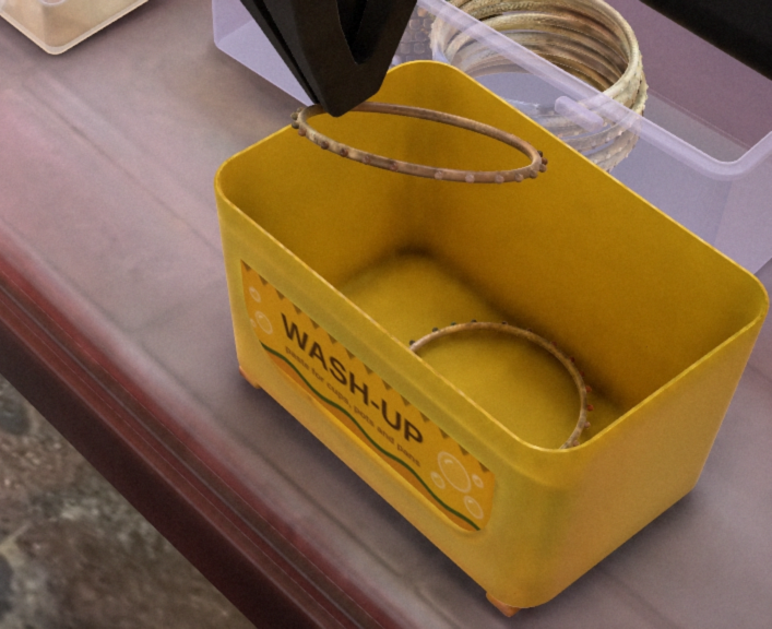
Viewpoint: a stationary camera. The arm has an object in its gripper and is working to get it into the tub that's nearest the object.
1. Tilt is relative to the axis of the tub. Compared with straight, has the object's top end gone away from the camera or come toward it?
Away

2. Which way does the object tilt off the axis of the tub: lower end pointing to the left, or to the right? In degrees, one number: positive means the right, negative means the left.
-6

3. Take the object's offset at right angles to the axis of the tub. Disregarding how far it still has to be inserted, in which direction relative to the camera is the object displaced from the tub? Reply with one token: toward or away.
toward

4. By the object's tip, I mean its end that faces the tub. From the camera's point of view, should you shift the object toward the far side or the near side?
The far side

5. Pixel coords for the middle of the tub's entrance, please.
[483, 237]

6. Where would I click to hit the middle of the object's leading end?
[418, 145]

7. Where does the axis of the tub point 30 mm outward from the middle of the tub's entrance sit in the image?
[493, 143]

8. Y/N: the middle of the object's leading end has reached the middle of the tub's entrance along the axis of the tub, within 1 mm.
No

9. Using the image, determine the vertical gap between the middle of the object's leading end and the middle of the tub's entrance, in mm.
42.7 mm

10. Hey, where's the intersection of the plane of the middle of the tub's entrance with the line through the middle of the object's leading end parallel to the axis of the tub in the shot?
[408, 281]
